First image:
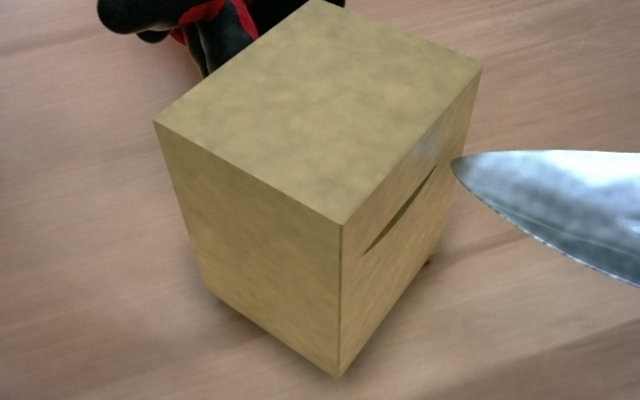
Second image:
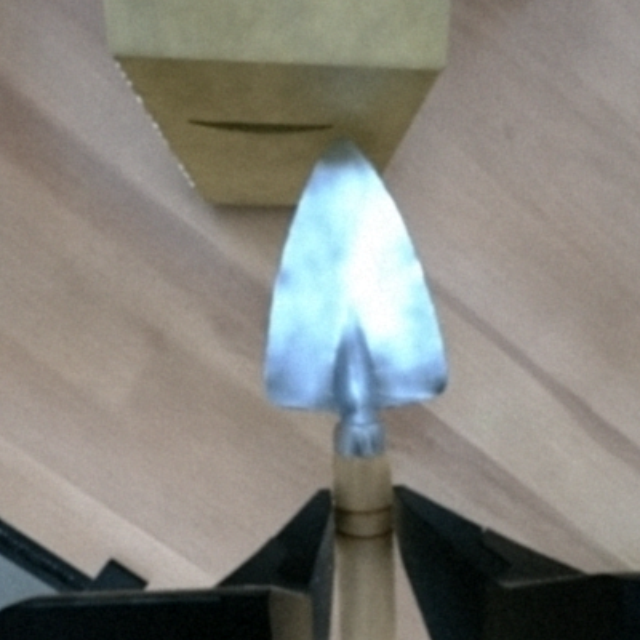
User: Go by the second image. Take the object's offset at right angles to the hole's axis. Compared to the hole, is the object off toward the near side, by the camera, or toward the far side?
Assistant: Toward the near side, 3 mm.
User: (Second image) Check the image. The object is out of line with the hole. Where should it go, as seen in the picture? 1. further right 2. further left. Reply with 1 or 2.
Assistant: 2
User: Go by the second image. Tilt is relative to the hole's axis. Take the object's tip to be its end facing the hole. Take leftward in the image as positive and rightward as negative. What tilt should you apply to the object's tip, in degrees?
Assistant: -3°
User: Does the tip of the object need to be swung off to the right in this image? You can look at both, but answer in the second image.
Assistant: Yes.
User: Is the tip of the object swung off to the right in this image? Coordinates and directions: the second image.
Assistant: No.
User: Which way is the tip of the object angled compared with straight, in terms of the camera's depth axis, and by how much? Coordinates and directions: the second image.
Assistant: Away from the camera, 7°
